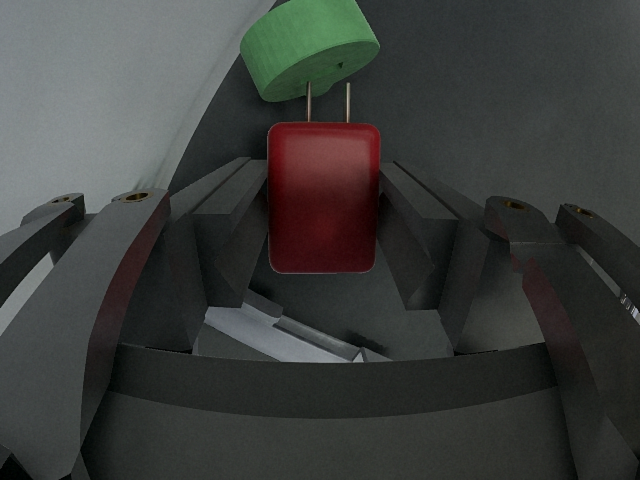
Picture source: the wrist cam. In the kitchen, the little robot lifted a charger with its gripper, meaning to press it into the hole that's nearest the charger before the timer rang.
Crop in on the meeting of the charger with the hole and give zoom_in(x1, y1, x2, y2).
zoom_in(180, 0, 440, 260)
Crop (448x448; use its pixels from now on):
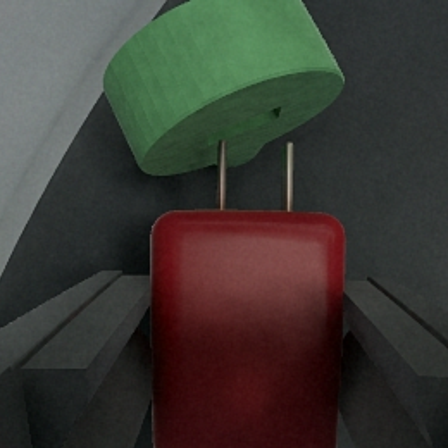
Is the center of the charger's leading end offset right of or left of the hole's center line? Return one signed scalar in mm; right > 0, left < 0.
0
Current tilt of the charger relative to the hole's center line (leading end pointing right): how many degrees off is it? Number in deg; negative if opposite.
25
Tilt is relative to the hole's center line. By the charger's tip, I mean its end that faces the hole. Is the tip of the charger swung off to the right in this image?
Yes.
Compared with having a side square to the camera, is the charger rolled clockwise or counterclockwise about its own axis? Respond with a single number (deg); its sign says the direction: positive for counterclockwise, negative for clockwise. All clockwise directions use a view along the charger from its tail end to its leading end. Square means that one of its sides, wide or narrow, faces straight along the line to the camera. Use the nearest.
-5
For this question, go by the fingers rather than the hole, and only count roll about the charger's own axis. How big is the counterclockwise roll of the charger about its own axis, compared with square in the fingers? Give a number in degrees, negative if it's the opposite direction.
-3
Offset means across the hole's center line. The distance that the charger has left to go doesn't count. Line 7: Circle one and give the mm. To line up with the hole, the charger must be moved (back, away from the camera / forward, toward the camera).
Back, away from the camera, 2 mm
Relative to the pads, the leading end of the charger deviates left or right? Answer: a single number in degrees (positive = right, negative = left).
-1
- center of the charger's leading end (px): (254, 143)
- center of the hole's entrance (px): (243, 126)
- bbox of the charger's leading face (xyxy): [217, 138, 293, 148]
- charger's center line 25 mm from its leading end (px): (253, 268)
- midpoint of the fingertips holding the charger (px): (244, 326)
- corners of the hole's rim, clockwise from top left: (206, 135), (281, 106), (278, 118), (208, 146)
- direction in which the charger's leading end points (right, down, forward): [0.01, -0.97, -0.26]
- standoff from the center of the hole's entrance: 5 mm
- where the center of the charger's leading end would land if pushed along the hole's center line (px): (244, 122)
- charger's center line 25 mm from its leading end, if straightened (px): (307, 258)
